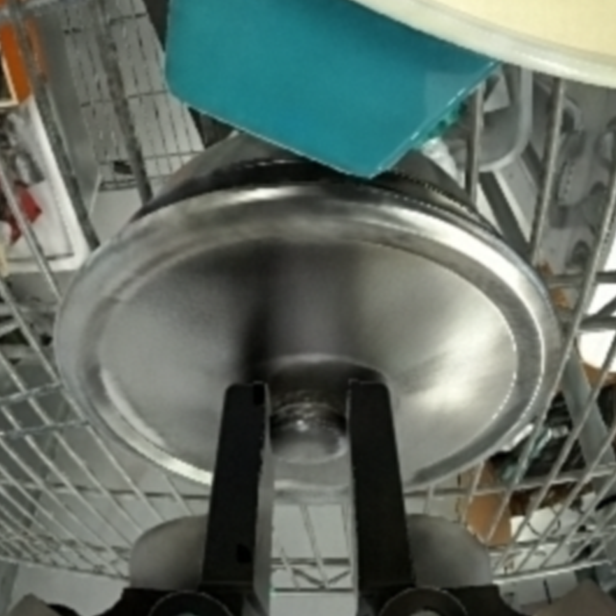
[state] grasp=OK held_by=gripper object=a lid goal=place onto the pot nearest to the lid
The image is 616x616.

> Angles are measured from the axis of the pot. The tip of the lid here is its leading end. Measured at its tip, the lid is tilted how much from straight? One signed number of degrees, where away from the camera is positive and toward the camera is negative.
-1.8°
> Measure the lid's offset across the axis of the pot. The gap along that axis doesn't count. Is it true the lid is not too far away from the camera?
Yes
